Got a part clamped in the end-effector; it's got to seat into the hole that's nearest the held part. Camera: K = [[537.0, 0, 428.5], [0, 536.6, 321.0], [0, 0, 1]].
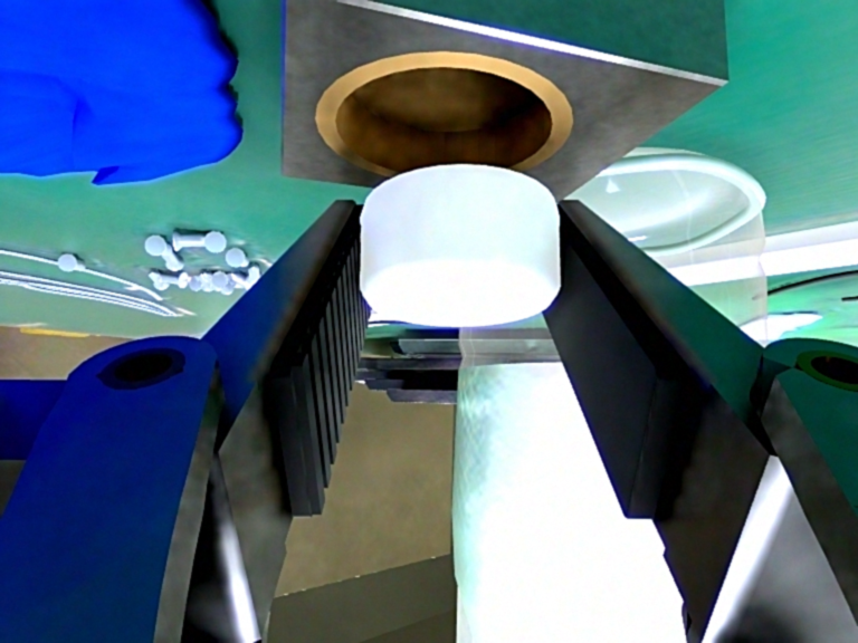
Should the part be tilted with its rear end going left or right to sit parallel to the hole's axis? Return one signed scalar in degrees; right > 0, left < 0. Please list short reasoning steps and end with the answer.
Leading end at (458, 215)
10 mm back along its center line: (458, 266)
If it were straight, that would be at (457, 268)
The difference has a component of 1.3 px right
At about 5.54 px/mm, that's 1.3 / 5.54 = 0.2 mm
Its rear end leans asin(0.2 / 10) = 1° that way, so its leading end points left
So: -1
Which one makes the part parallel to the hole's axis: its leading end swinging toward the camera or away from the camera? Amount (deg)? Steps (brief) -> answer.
If it were straight, the part would be seen about 70° from end-on
It's seen about 64° from end-on
Its rear end leans 70 - 64 = 6° toward the camera, so its leading end points away from the camera
So: Toward, 6°
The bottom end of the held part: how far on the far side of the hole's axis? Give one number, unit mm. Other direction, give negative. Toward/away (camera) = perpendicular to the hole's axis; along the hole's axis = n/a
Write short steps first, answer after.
Leading end at (458, 215), hole at (443, 133)
Gap along the axis ≈ 11.8 mm
Pushed straight in, it lands at (459, 155)
Its miss has a component of 22.0 px away from the camera
Scale that way ≈ 2.66 px/mm
Offset = 22.0 / 2.66 = 8.3 mm
So: 8.3
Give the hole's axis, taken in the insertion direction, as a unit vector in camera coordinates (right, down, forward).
[0.03, -0.99, 0.15]
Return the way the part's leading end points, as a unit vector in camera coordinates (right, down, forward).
[0.01, -0.97, 0.26]
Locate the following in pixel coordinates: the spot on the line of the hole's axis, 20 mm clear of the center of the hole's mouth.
(440, 244)
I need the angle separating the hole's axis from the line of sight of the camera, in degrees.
62°
